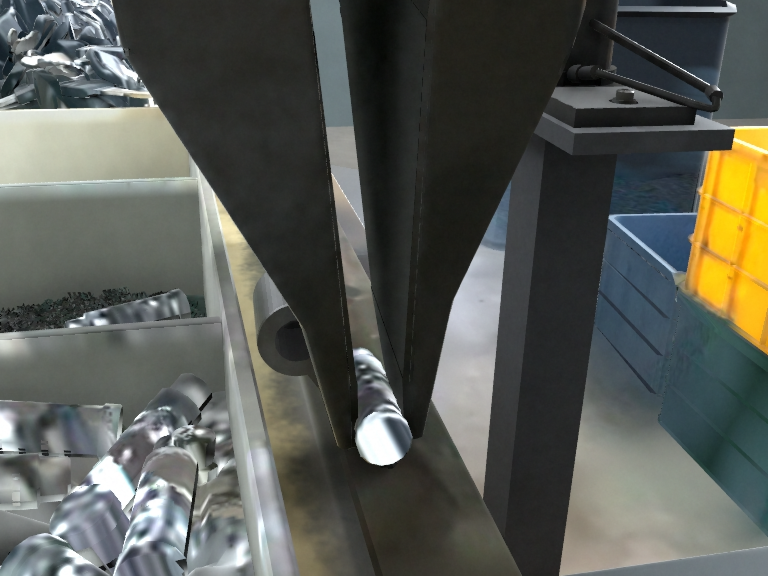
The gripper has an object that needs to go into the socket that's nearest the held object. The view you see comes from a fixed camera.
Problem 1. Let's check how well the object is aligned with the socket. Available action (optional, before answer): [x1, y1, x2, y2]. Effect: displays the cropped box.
[210, 280, 470, 540]
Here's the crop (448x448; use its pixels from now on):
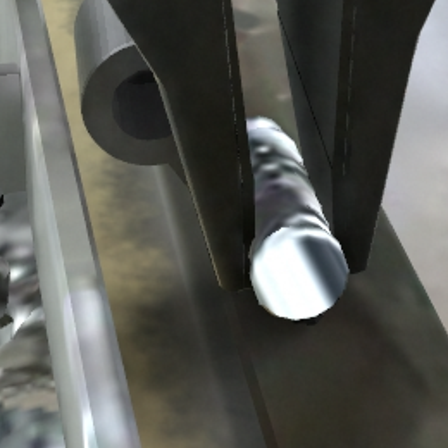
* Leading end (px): [254, 141]
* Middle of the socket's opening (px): [152, 104]
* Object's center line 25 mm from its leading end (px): [297, 268]
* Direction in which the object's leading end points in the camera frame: [-0.19, -0.38, 0.90]
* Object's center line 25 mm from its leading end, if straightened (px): [295, 271]
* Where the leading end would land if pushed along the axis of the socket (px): [247, 121]
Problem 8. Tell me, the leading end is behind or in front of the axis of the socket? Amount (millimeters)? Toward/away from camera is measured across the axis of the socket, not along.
Behind, 4.9 mm
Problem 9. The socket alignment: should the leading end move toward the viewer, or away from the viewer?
Toward
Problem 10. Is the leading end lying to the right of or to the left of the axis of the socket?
Right
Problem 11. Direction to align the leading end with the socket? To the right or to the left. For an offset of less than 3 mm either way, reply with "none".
Left
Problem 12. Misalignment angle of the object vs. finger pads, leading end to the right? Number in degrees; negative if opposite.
+1
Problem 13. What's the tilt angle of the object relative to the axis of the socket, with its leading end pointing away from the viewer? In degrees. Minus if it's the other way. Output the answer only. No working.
0
